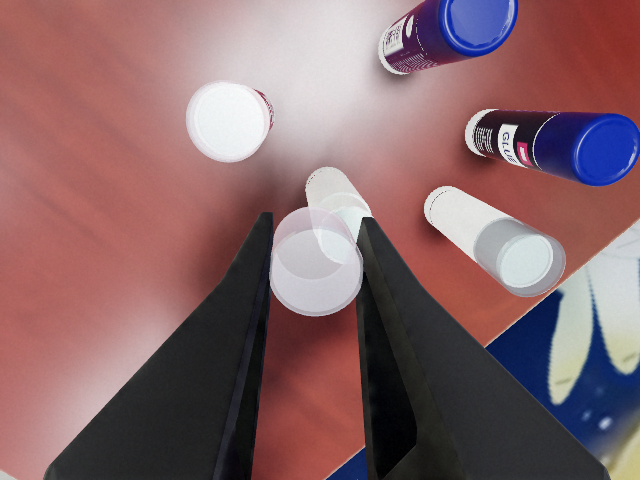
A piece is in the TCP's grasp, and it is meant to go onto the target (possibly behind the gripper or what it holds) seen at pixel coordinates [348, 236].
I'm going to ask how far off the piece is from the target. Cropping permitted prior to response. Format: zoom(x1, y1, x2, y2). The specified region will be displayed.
zoom(160, 130, 420, 390)
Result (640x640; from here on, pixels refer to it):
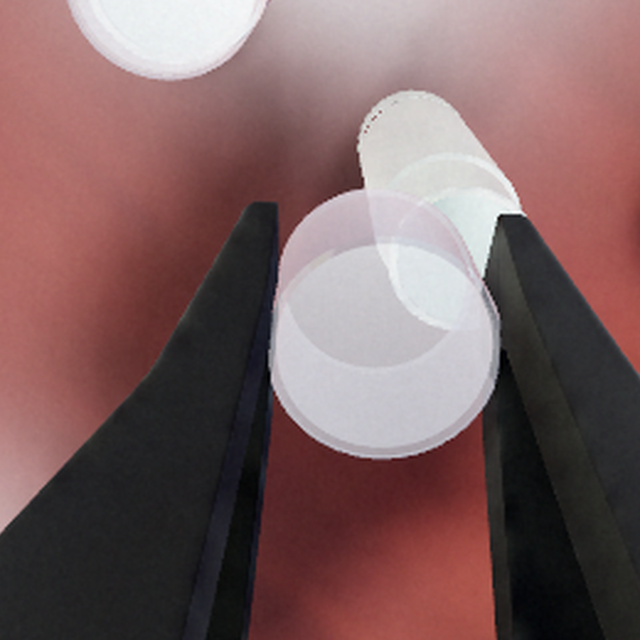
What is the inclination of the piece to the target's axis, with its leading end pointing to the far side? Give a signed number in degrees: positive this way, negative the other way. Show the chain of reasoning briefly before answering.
Leading end at [376, 283]
20 mm back along its center line: [383, 337]
If it were straight, that would be at [385, 342]
The difference has a component of 5.3 px to the near side
At about 8.47 px/mm, that's 5.3 / 8.47 = 0.6 mm
Its tail end leans asin(0.6 / 20) = 2° that way, so its leading end points to the far side
=> 2
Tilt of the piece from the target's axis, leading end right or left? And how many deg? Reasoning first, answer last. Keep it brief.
Leading end at [376, 283]
20 mm back along its center line: [383, 337]
If it were straight, that would be at [385, 342]
The difference has a component of 0.6 px left
At about 9.11 px/mm, that's 0.6 / 9.11 = 0.1 mm
Its tail end leans asin(0.1 / 20) = 0° that way
=> 0°
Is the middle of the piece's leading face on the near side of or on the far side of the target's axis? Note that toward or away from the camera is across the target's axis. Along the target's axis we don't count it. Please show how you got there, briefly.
Leading end at [376, 283], target at [463, 261]
Gap along the axis ≈ 19.6 mm
Pushed straight on, it lands at [369, 240]
Its miss has a component of 47.6 px to the near side
Scale that way ≈ 6.48 px/mm
Offset = 47.6 / 6.48 = 7.3 mm
=> Near side
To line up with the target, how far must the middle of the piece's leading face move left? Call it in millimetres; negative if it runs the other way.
-12.4
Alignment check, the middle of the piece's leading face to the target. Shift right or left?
Right
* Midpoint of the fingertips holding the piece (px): [384, 242]
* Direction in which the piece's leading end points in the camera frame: [-0.06, -0.28, 0.96]
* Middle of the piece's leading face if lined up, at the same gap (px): [484, 306]
